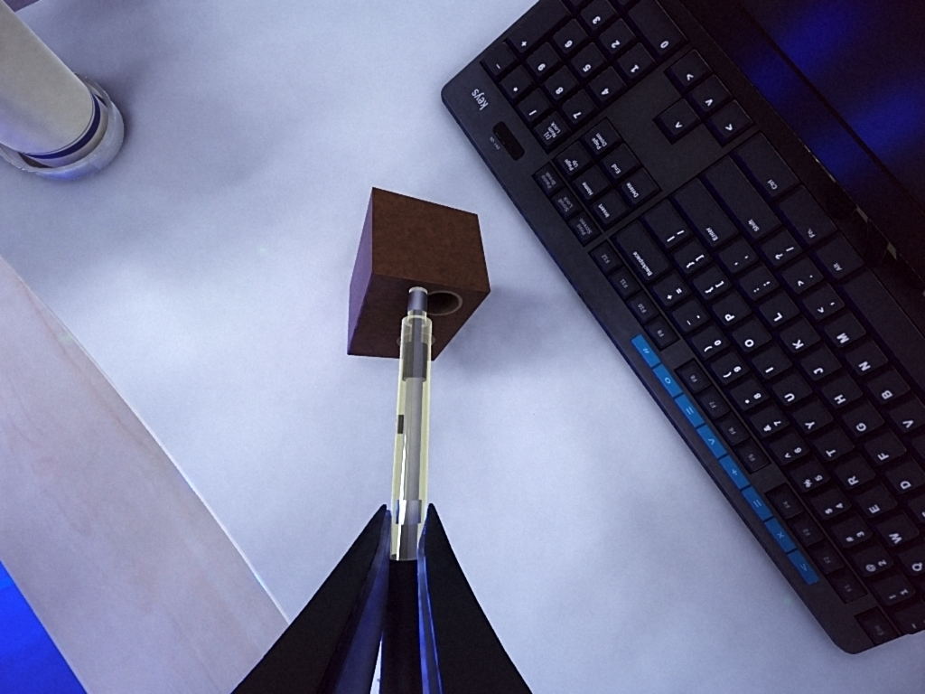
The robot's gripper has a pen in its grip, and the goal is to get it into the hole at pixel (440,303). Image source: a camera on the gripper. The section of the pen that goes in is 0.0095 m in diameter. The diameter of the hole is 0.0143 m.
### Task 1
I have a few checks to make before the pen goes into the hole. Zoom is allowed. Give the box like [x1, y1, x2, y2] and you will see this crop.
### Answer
[360, 230, 520, 390]
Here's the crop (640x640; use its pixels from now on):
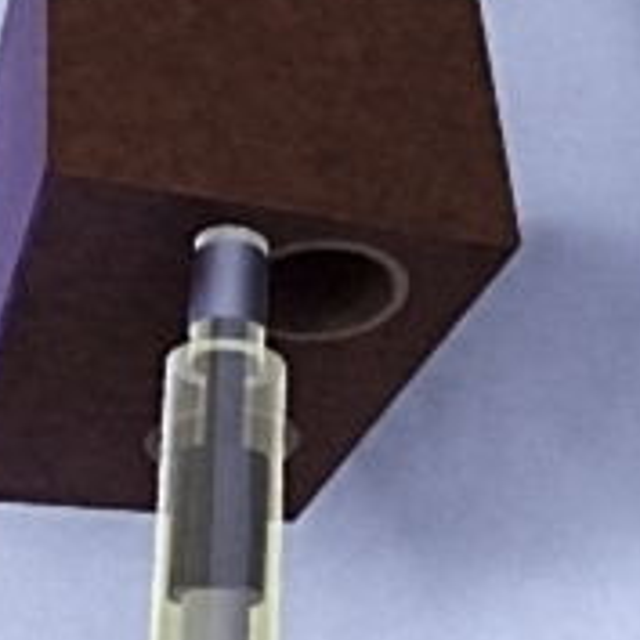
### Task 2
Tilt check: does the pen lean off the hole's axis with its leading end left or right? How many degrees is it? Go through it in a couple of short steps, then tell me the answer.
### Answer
Leading end at (231, 244)
20 mm back along its center line: (222, 464)
If it were straight, that would be at (244, 454)
The difference has a component of 24.4 px left
At about 12.72 px/mm, that's 24.4 / 12.72 = 1.9 mm
Its back end leans asin(1.9 / 20) = 5° that way, so its leading end points right
=> 5° right
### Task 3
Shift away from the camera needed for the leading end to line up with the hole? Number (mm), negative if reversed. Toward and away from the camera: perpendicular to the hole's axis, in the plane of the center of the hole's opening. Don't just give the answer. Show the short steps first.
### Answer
Leading end at (231, 244), hole at (318, 293)
Gap along the axis ≈ 1.4 mm
Pushed straight in, it lands at (230, 230)
Its miss has a component of 68.3 px towards the camera
Scale that way ≈ 6.38 px/mm
Offset = 68.3 / 6.38 = 10.7 mm
=> 10.7
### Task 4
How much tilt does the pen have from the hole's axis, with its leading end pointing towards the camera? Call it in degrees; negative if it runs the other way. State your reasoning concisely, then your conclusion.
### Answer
Leading end at (231, 244)
20 mm back along its center line: (222, 464)
If it were straight, that would be at (244, 454)
The difference has a component of 9.2 px away from the camera
At about 5.62 px/mm, that's 9.2 / 5.62 = 1.6 mm
Its back end leans asin(1.6 / 20) = 5° that way, so its leading end points towards the camera
=> 5
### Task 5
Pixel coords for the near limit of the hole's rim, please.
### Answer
(317, 248)
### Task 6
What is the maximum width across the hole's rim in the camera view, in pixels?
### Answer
156
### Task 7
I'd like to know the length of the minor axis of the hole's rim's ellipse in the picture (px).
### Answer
85
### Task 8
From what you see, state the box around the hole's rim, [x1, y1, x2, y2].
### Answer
[240, 248, 395, 334]
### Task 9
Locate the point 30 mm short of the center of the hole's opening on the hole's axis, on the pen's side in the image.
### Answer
(347, 597)
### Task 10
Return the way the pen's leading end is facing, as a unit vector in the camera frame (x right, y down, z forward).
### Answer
[-0.01, -0.93, 0.36]
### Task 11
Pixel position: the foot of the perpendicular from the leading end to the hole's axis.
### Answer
(319, 306)
